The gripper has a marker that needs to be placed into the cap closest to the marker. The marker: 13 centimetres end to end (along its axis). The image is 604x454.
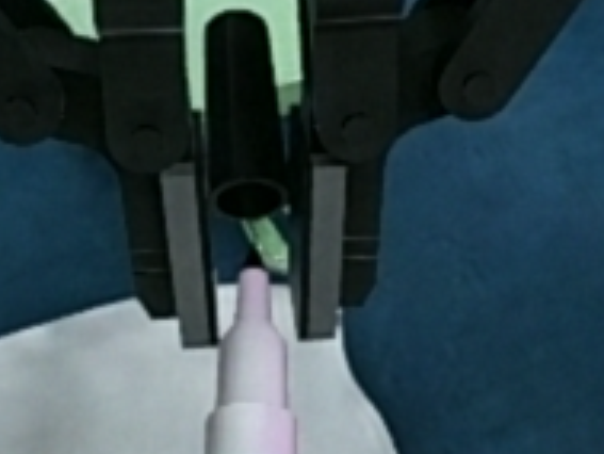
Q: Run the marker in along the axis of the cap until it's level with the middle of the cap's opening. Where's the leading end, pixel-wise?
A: (250, 199)
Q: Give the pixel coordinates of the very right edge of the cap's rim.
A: (281, 198)
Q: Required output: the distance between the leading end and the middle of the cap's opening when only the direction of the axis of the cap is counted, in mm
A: 10.5 mm
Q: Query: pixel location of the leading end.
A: (254, 249)
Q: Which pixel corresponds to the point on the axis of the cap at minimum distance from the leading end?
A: (252, 250)
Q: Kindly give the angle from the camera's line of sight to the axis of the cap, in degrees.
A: 59°
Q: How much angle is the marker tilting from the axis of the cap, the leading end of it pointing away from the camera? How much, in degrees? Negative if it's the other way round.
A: 7
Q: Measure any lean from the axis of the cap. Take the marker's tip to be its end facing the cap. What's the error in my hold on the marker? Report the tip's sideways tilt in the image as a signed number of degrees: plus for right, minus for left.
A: 4°
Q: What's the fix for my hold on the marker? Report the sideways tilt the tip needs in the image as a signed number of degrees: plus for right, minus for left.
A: -4°
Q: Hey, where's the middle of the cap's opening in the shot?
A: (248, 200)
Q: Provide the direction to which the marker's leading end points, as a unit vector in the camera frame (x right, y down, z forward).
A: [0.03, -0.84, 0.55]
